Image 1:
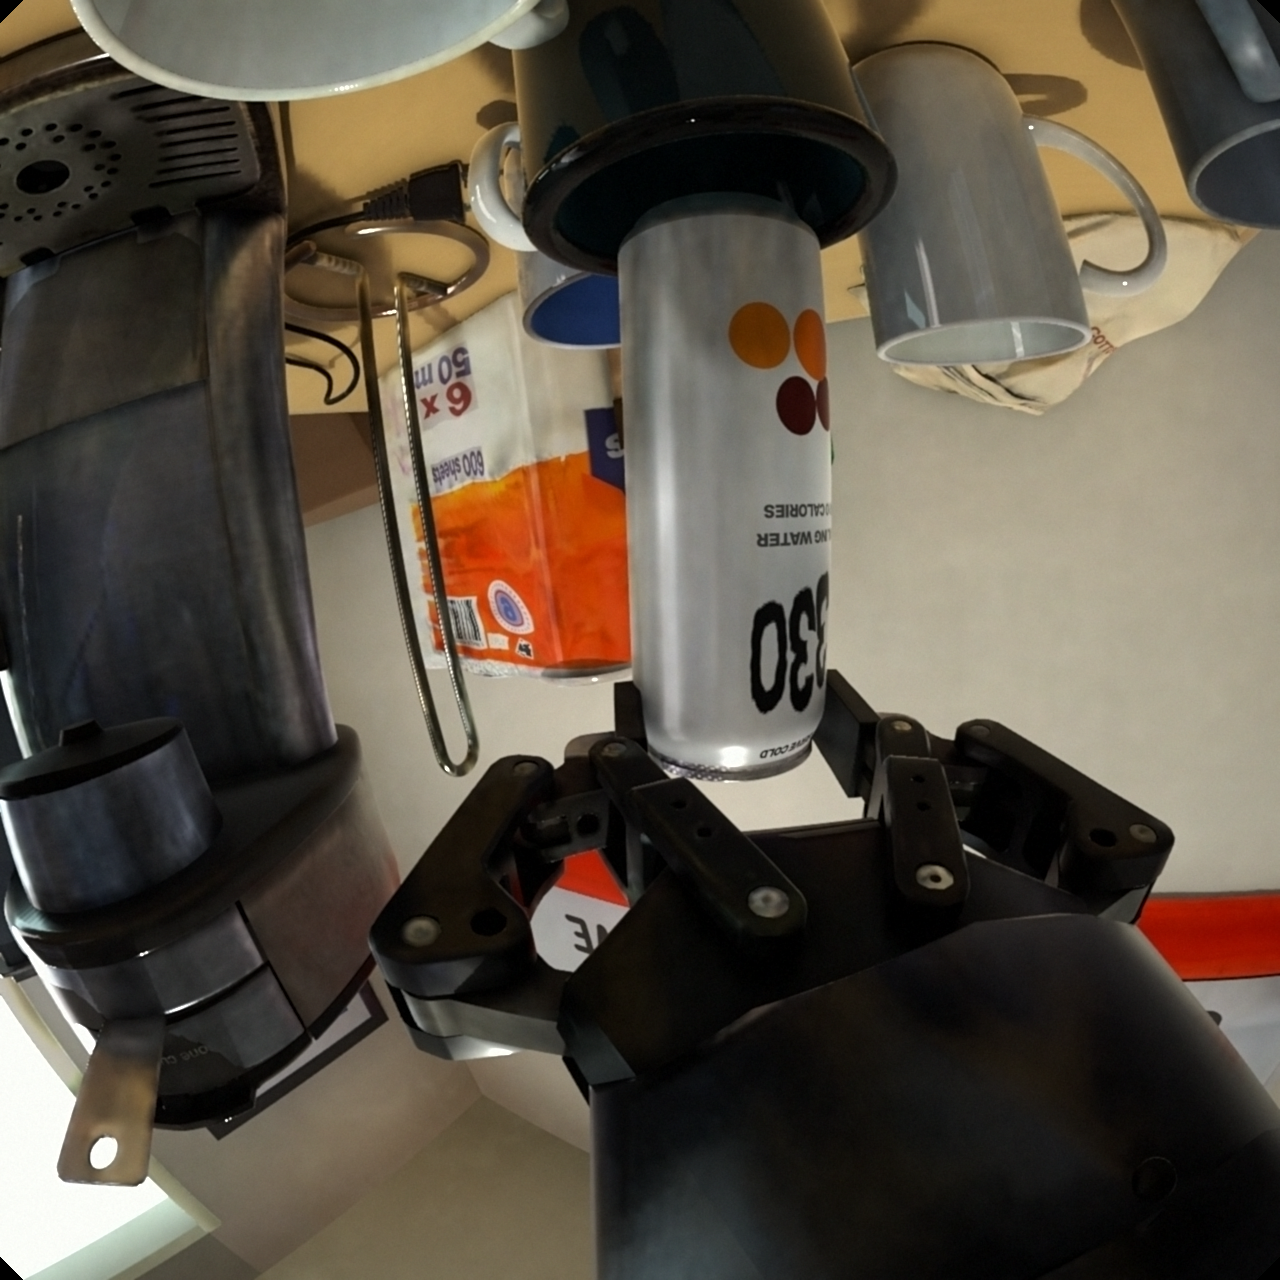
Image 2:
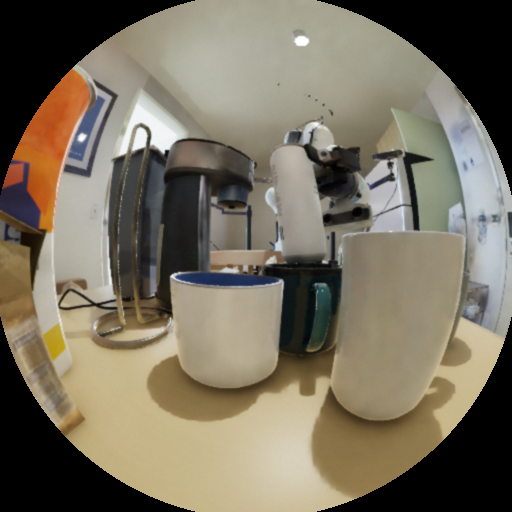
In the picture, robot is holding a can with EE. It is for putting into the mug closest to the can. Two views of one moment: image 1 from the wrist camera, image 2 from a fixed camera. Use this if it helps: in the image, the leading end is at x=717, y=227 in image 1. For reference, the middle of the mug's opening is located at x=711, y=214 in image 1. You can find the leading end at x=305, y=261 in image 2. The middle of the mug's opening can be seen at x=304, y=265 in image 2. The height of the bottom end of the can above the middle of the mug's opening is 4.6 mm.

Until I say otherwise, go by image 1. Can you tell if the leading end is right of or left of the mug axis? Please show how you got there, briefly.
Leading end at x=717, y=227, mug at x=711, y=214
Gap along the axis ≈ 4.6 mm
Pushed straight in, it lands at x=714, y=213
Its miss has a component of 2.4 px right
Scale that way ≈ 3.63 px/mm
Offset = 2.4 / 3.63 = 0.7 mm
So: Right
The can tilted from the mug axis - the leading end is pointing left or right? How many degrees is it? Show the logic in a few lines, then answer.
Leading end at x=717, y=227
50 mm back along its center line: x=728, y=398
If it were straight, that would be at x=747, y=396
The difference has a component of 18.9 px left
At about 3.8 px/mm, that's 18.9 / 3.8 = 5.0 mm
Its back end leans asin(5.0 / 50) = 6° that way, so its leading end points right
So: Right, 6 degrees
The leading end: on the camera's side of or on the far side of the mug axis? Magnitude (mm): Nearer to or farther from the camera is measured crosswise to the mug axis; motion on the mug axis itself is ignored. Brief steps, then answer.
Image 1: leading end at x=717, y=227, mug at x=711, y=214
Image 2: leading end at x=305, y=261, mug at x=304, y=265
Let g be the gap along the axis, d the offset away from image 1's camera, and s the offset to the right in image 1
s ≈ 0.7 mm
In image 1 it looks 4.0 mm out along the axis: 0.9 g + 0.44 d = 4.0
In image 2 it looks 4.5 mm out along the axis: 1.0 g - 0.09 d - 0.03 s = 4.5
Solving: g = 4.5 mm, d = -0.1 mm
So: Camera's side, 0.1 mm
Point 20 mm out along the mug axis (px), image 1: x=724, y=276
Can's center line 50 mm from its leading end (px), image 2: x=301, y=220
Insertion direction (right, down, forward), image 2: [0.00, 1.00, 0.04]
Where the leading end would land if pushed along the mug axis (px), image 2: x=305, y=265
